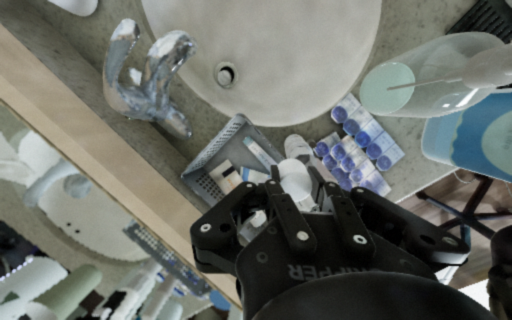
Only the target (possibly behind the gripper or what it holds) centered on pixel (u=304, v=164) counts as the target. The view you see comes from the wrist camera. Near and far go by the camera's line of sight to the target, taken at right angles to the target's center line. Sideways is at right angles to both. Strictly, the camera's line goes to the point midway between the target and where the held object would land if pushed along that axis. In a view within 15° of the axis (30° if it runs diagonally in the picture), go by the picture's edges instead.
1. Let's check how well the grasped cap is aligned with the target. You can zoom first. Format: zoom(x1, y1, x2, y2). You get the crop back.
zoom(260, 110, 360, 210)
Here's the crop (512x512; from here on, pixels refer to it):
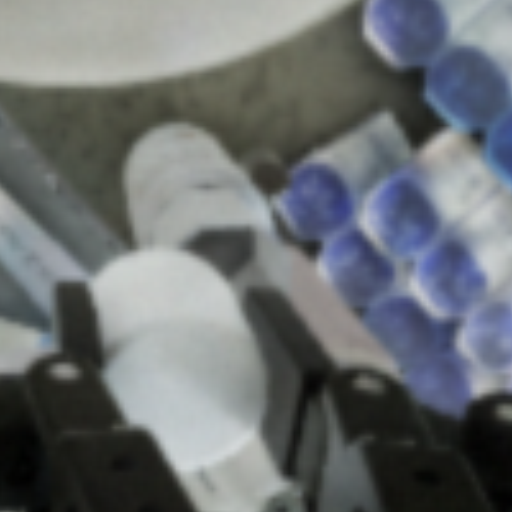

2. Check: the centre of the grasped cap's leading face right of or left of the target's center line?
left

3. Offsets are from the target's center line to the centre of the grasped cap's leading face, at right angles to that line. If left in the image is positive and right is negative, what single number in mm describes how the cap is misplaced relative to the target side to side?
+17 mm

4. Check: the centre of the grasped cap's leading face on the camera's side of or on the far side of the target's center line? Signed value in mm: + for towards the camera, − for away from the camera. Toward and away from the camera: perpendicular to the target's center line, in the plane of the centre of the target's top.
-2
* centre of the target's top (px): (226, 279)
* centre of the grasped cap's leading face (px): (155, 318)
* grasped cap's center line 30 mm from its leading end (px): (176, 386)
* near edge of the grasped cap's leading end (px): (129, 251)
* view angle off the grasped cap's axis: 26°
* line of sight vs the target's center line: 21°
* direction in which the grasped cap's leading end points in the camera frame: [0.07, -0.36, 0.93]
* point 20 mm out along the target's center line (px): (243, 311)

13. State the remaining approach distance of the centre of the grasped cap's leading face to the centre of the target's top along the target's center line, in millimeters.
Hard to tell from this far: roughly 0 to 9 mm. A closer look would help.
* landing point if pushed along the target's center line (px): (153, 311)
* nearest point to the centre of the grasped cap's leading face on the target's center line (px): (229, 285)
